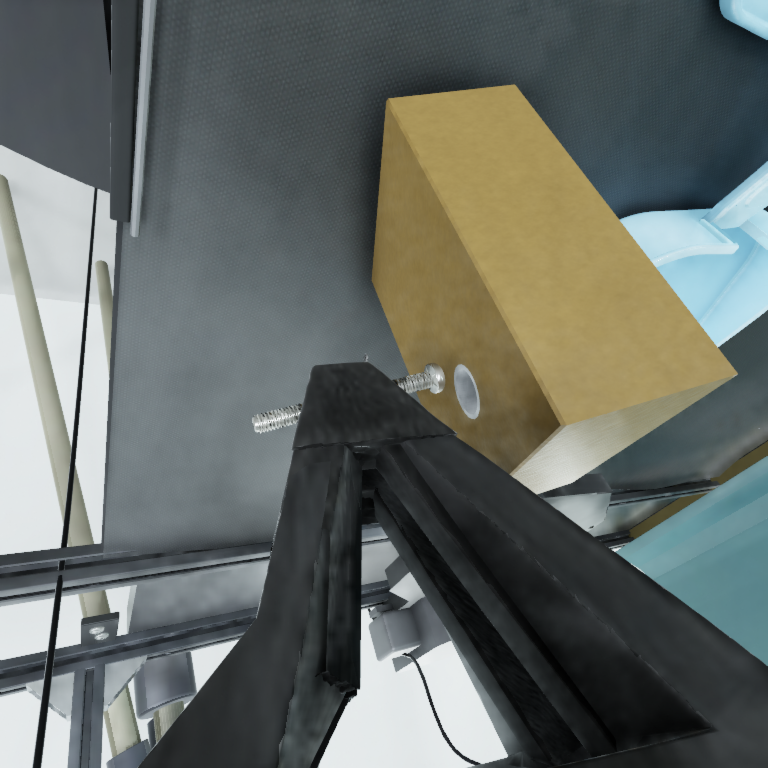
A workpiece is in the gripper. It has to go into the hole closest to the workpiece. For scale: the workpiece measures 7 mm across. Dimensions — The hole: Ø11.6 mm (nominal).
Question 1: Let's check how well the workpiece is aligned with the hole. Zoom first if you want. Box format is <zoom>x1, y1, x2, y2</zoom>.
<zoom>360, 280, 530, 450</zoom>
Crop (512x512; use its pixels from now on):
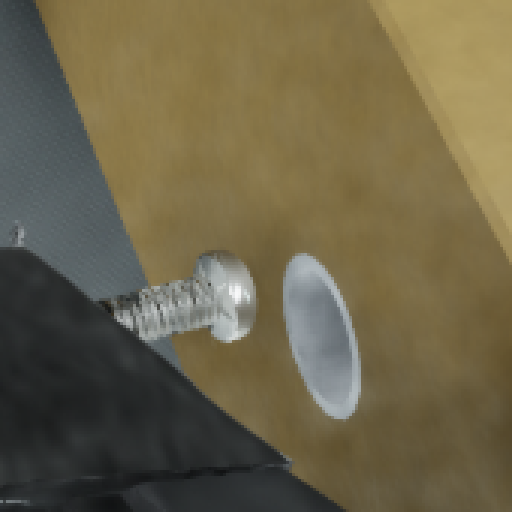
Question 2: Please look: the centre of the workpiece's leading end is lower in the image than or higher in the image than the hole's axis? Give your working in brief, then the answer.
Leading end at [244, 289], hole at [320, 336]
Gap along the axis ≈ 7.9 mm
Pushed straight in, it lands at [339, 265]
Its miss has a component of 63.9 px toward the top of the picture
Scale that way ≈ 12.54 px/mm
Offset = 63.9 / 12.54 = 5.1 mm
Final answer: higher
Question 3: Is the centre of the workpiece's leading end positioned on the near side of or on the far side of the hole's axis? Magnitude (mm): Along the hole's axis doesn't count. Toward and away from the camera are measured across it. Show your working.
Leading end at [244, 289], hole at [320, 336]
Gap along the axis ≈ 7.9 mm
Pushed straight in, it lands at [339, 265]
Its miss has a component of 37.2 px to the near side
Scale that way ≈ 4.92 px/mm
Offset = 37.2 / 4.92 = 7.6 mm
Final answer: 7.6 mm to the near side
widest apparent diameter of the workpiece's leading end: 91 px
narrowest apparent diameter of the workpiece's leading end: 38 px
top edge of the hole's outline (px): [301, 268]
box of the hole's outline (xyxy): [289, 268, 353, 404]
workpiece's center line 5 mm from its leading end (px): [185, 305]
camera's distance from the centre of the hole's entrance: 11.6 cm
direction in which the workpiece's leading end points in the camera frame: [0.92, -0.24, 0.30]
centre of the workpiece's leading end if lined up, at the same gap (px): [231, 360]
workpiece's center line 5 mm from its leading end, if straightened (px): [183, 305]
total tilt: 5 deg
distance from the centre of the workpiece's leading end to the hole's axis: 9.1 mm
